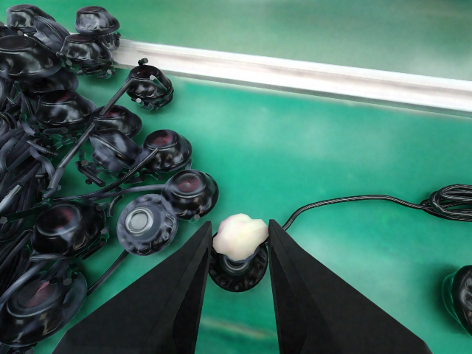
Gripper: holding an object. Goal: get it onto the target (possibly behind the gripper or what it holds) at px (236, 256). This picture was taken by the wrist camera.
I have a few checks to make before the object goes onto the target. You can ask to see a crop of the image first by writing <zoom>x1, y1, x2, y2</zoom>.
<zoom>190, 180, 290, 280</zoom>
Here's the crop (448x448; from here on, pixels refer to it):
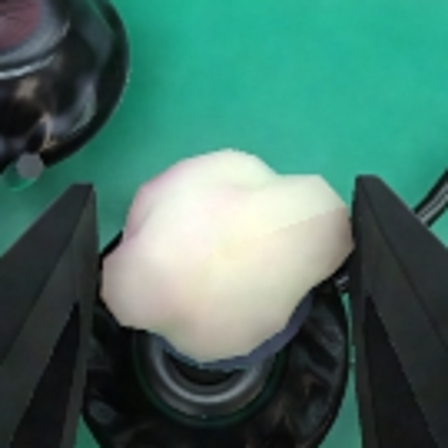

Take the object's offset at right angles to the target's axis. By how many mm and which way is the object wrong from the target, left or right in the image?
2.0 mm right

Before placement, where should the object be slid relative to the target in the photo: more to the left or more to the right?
It should be slid more to the left.

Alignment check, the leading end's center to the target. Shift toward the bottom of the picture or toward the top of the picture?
Down

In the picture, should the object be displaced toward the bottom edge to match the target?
Yes

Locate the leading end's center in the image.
[222, 269]

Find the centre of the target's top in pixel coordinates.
[207, 342]

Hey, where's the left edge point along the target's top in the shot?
[136, 342]

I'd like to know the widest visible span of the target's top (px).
152

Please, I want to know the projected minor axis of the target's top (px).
140

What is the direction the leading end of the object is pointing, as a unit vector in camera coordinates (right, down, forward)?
[0.02, 0.38, 0.93]

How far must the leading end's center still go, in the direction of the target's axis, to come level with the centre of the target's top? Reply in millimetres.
Hard to tell from nearly end-on: roughly 0 to 4 mm. A side view would settle it.

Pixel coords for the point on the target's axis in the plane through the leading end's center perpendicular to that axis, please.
[207, 342]
